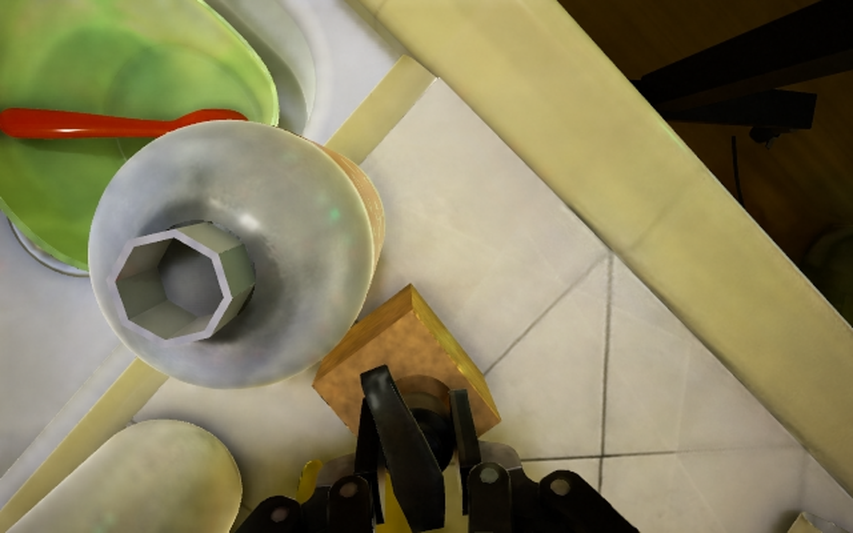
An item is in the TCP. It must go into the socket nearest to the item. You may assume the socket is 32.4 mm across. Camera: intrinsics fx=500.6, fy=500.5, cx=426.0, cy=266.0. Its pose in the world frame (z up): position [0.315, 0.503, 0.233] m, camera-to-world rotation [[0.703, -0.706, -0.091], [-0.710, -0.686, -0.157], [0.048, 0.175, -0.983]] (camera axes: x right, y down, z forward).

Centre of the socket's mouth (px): (417, 413)
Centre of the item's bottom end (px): (417, 425)
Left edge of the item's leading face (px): (381, 428)
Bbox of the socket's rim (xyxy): [375, 374, 457, 451]
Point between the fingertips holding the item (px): (415, 414)
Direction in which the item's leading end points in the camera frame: [-0.03, -0.01, 1.00]
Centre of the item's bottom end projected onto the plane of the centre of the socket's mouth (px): (416, 418)

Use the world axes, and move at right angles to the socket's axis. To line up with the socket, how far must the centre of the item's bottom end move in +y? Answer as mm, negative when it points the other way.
1

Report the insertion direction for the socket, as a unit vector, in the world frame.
[0.00, 0.00, -1.00]

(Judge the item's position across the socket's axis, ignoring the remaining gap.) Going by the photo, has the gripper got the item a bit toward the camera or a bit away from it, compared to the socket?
A bit away from the camera, 2 mm.

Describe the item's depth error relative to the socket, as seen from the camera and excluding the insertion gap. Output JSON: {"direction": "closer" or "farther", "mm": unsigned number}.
{"direction": "farther", "mm": 2}

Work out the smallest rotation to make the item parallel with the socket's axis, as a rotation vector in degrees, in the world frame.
[7, -6, 0]

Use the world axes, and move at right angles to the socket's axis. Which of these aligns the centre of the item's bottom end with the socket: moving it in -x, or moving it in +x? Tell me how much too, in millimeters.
+x, 2 mm

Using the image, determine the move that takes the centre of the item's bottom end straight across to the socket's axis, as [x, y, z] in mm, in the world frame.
[1.5, 1.3, 0.0]

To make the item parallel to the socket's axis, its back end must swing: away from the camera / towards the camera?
Away
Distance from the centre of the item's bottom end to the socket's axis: 2 mm
